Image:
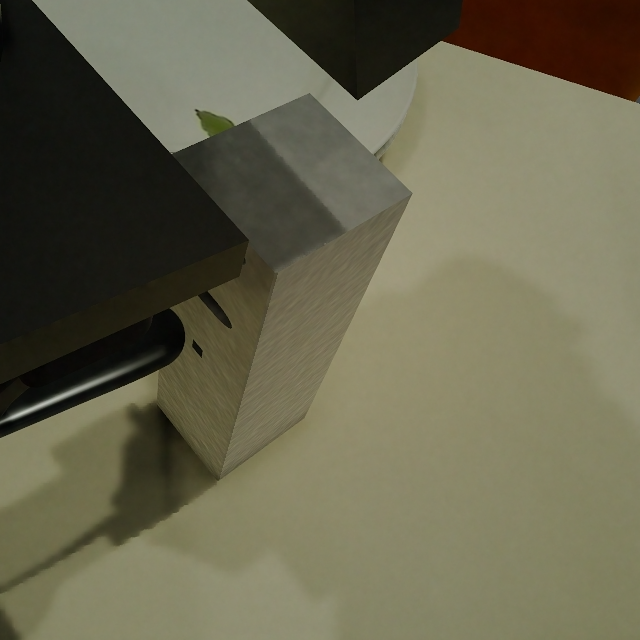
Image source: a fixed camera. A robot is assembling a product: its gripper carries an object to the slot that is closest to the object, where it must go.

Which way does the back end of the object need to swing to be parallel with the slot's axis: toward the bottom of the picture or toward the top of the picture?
down
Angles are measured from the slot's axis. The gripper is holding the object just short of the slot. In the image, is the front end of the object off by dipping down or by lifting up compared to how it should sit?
down
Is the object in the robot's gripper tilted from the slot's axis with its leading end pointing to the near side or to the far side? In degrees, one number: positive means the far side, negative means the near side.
4.4
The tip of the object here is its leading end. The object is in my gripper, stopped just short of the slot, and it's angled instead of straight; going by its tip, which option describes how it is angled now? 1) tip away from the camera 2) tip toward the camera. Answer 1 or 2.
1
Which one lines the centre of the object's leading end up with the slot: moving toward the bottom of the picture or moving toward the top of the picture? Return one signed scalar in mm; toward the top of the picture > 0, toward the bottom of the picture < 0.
1.2
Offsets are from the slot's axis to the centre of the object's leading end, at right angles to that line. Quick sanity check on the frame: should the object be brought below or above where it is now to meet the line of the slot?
Above
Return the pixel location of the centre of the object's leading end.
[178, 316]
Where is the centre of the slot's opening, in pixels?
[204, 296]
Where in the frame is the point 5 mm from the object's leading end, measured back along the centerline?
[161, 324]
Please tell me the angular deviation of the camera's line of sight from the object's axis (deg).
66.3
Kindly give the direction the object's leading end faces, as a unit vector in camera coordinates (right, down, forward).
[0.72, -0.42, 0.55]
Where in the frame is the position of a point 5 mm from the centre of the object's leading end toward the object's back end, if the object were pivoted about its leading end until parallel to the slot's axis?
[161, 326]
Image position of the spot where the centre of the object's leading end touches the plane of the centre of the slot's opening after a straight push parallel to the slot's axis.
[209, 298]
